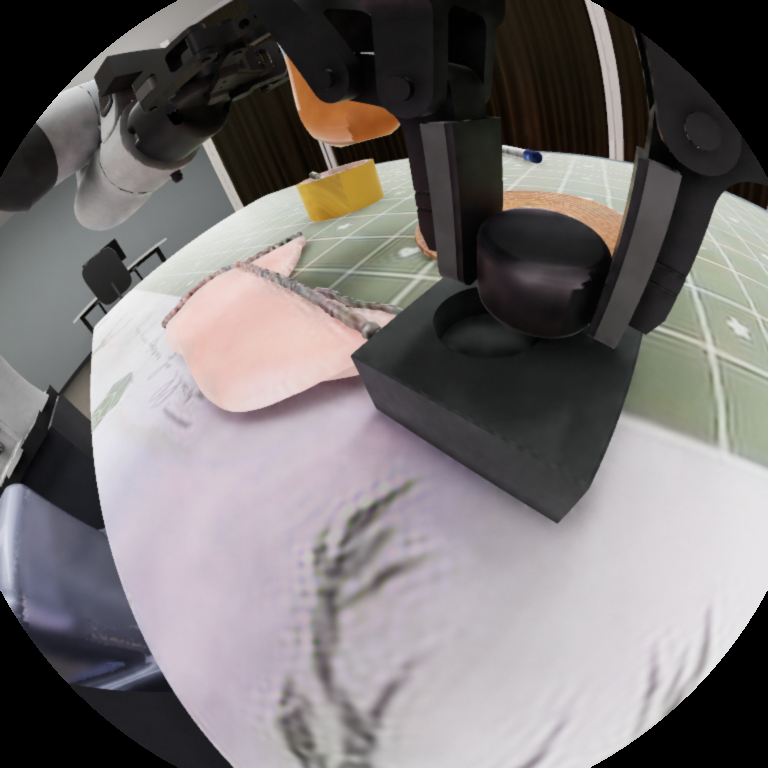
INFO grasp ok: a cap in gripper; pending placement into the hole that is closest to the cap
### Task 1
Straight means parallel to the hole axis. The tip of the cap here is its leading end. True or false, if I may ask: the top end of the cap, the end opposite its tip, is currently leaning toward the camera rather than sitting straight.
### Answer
True
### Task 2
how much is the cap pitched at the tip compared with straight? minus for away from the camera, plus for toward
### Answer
-7°
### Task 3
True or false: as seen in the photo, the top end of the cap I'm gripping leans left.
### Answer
False
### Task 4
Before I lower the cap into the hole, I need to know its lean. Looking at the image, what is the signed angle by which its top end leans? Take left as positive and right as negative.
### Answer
-6°
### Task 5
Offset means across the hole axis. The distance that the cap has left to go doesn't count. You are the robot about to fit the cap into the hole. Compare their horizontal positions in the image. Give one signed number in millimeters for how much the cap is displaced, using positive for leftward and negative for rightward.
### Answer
-12 mm
